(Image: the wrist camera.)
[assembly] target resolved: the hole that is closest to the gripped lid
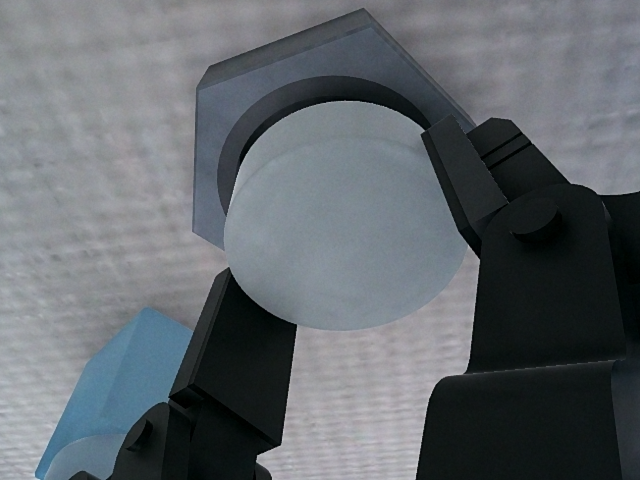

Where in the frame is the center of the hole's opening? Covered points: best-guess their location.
(331, 190)
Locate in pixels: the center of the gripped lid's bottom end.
(341, 203)
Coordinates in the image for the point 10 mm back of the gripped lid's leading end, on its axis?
(344, 228)
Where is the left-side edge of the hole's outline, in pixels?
(236, 199)
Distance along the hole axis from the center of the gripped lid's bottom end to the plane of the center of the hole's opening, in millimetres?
18.1 mm
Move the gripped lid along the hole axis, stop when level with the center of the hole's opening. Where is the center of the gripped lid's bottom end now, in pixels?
(337, 167)
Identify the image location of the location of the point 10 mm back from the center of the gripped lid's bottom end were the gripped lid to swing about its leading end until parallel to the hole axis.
(344, 228)
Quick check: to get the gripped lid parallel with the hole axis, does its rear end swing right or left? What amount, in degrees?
0°
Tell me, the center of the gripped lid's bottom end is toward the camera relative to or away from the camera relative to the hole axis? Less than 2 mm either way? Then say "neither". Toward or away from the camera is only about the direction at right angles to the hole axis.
Toward
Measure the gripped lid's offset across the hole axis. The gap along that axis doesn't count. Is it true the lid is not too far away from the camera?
Yes
